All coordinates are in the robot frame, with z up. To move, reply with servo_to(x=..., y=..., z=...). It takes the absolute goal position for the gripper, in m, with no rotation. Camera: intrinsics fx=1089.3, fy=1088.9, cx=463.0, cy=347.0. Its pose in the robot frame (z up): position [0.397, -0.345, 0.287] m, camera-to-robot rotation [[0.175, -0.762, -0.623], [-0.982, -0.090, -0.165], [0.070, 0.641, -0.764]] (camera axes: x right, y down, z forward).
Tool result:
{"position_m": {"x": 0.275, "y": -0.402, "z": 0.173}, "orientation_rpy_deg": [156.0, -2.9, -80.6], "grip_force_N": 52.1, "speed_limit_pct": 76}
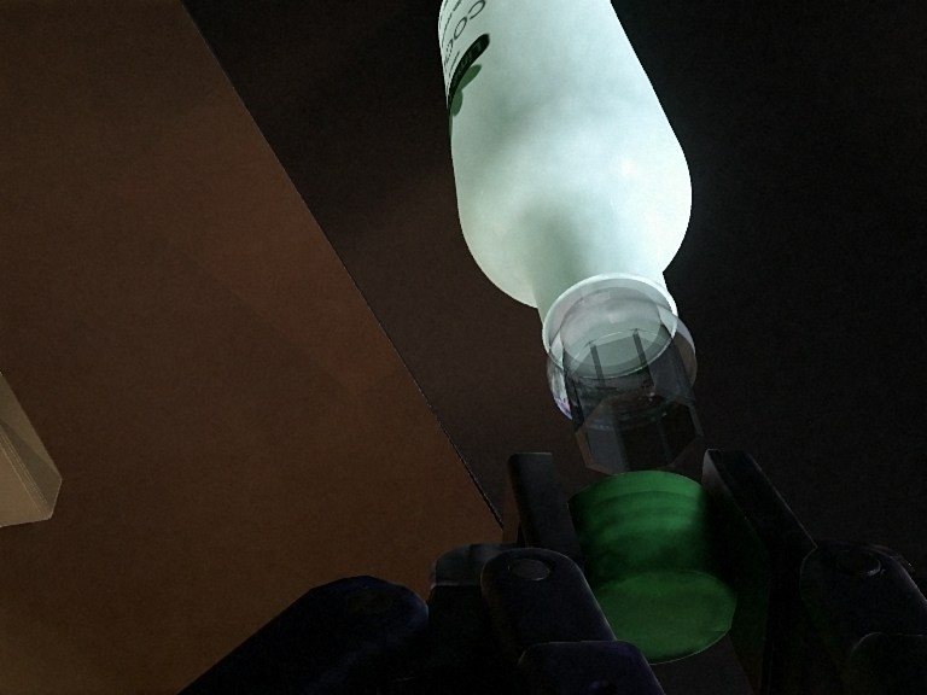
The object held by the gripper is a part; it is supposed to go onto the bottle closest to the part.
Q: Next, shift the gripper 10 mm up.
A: servo_to(x=0.275, y=-0.402, z=0.183)
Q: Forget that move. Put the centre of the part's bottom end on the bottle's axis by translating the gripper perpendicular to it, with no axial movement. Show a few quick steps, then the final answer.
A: Now at {"x": 0.275, "y": -0.402, "z": 0.173}
Move by {"x": 0.004, "y": -0.003, "z": 0.000}
x: 0.275 + 0.004 = 0.279
y: -0.402 - 0.003 = -0.405
z: 0.173 + 0.000 = 0.173
=> servo_to(x=0.279, y=-0.405, z=0.173)
